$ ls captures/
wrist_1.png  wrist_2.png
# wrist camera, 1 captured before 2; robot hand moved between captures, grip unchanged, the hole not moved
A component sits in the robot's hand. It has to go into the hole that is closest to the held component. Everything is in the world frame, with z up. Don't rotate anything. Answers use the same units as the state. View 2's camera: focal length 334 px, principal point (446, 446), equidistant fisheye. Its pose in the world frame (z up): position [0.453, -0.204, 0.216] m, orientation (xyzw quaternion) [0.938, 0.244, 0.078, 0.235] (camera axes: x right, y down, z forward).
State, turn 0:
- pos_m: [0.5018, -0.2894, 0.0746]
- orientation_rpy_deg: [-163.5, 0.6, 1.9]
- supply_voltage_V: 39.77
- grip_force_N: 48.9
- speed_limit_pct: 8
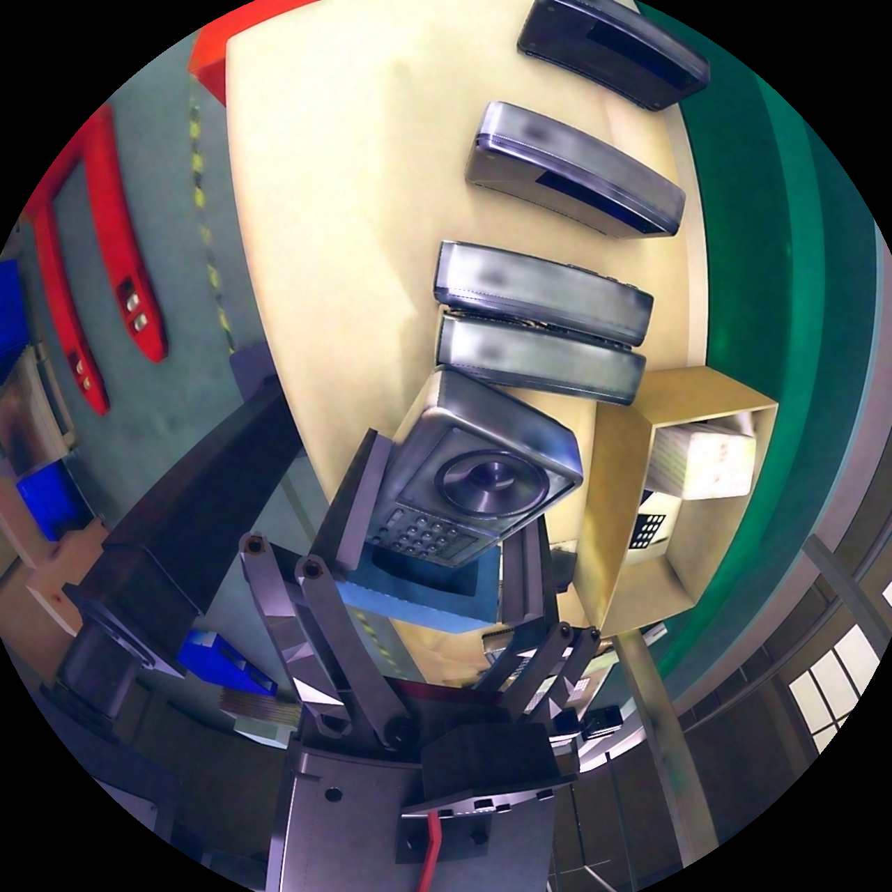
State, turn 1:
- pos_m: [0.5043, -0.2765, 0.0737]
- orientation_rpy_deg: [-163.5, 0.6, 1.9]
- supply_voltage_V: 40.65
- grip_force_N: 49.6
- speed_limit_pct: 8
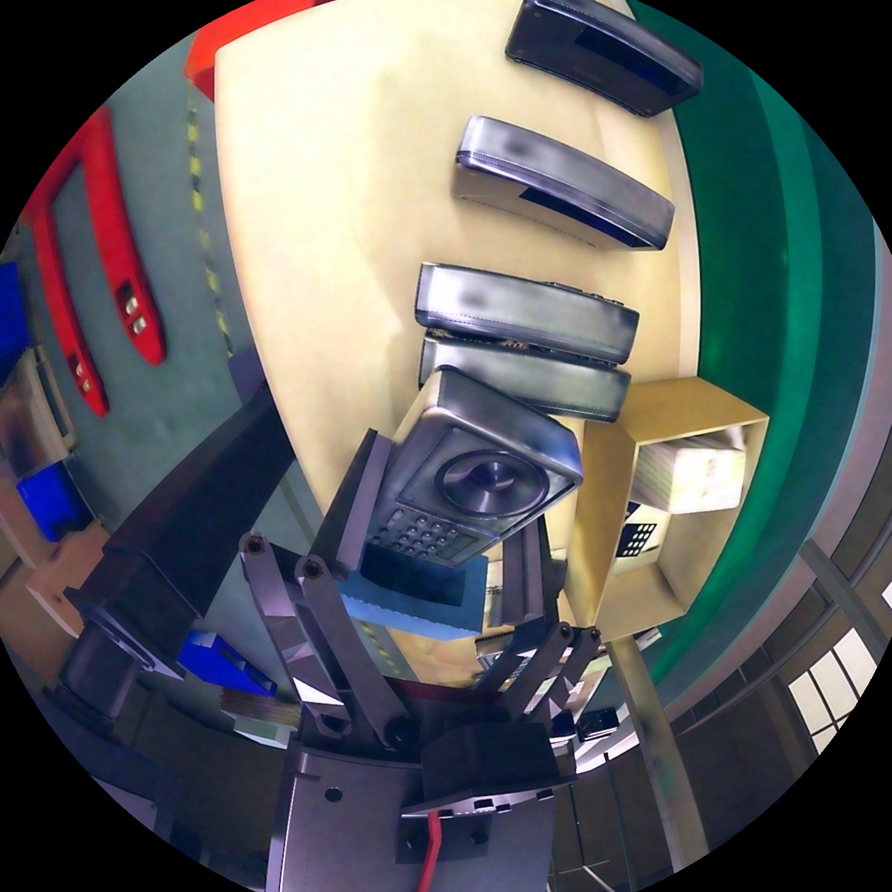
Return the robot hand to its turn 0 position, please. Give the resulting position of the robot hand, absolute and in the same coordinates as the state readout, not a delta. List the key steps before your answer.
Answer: Now at [0.5043, -0.2765, 0.0737]
Move by [-0.0025, -0.0129, 0.0009]
x: 0.5043 - 0.0025 = 0.5018
y: -0.2765 - 0.0129 = -0.2894
z: 0.0737 + 0.0009 = 0.0746
=> [0.5018, -0.2894, 0.0746]
